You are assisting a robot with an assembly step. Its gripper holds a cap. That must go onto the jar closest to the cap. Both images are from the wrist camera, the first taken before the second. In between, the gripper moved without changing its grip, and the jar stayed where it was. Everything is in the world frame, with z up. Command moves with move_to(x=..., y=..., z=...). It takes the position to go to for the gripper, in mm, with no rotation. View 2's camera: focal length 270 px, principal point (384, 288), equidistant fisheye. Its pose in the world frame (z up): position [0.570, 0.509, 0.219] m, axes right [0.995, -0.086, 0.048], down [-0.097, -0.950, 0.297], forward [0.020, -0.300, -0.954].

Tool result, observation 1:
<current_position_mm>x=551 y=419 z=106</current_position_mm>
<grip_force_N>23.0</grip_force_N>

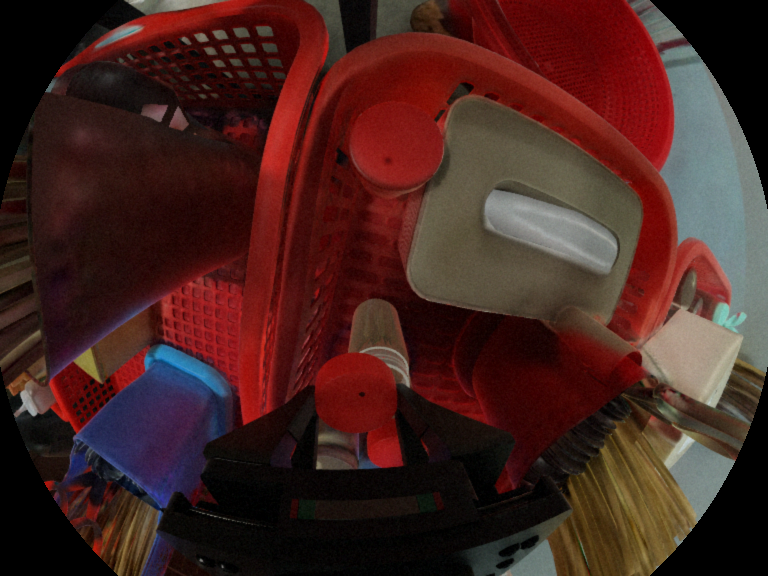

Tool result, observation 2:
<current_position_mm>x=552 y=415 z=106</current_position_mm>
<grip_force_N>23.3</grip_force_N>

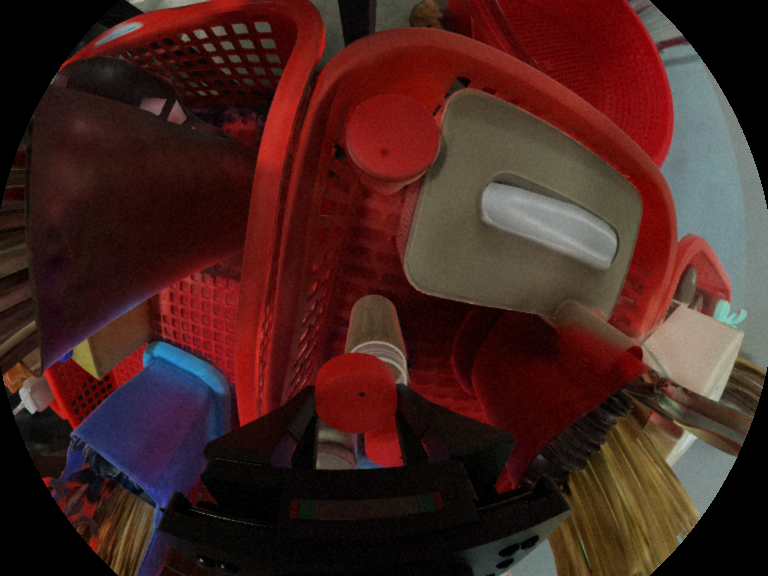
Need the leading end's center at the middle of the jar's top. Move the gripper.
move_to(x=563, y=412, z=102)
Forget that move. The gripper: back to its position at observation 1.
move_to(x=551, y=419, z=106)
